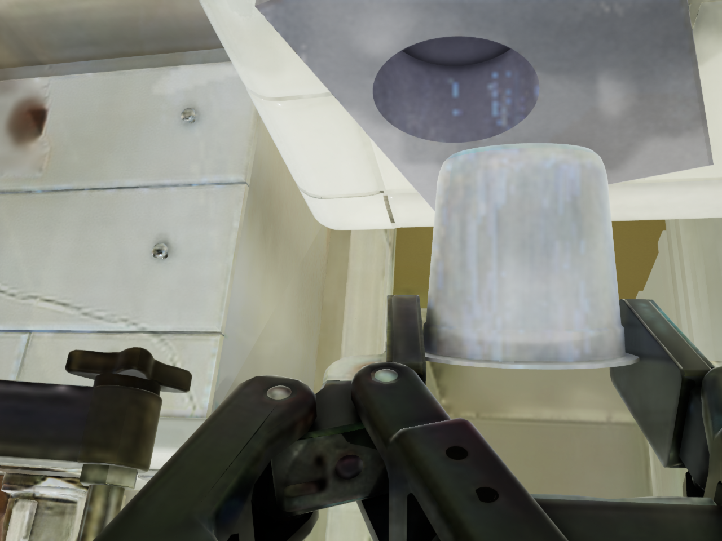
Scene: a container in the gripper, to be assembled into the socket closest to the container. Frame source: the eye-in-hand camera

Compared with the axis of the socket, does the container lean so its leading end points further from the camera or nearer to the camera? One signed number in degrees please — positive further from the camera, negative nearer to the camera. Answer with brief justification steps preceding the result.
If it were straight, the container would be seen about 57° from end-on
It's seen about 80° from end-on
Its tail end leans 80 - 57 = 23° further from the camera, so its leading end points nearer to the camera
Answer: -23
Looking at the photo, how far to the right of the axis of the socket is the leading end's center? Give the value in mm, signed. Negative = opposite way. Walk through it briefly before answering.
Leading end at (519, 156), socket at (454, 95)
Gap along the axis ≈ 25.6 mm
Pushed straight in, it lands at (518, 68)
Its miss has a component of 63.3 px to the right
Scale that way ≈ 4.01 px/mm
Offset = 63.3 / 4.01 = 15.8 mm
Answer: 15.8
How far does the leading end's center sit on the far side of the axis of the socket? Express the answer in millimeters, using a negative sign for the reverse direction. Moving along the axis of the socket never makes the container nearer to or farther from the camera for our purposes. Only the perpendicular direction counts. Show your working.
Leading end at (519, 156), socket at (454, 95)
Gap along the axis ≈ 25.6 mm
Pushed straight in, it lands at (518, 68)
Its miss has a component of 23.4 px nearer to the camera
Scale that way ≈ 2.58 px/mm
Offset = 23.4 / 2.58 = 9.1 mm
Answer: -9.1
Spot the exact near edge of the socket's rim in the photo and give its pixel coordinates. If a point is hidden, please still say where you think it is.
(451, 36)
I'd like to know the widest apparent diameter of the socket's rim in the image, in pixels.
167
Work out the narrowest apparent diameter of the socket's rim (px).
106
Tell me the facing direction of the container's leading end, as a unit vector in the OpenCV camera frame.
[0.00, -1.00, 0.01]
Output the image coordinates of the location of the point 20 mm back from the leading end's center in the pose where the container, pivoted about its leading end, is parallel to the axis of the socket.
(521, 233)
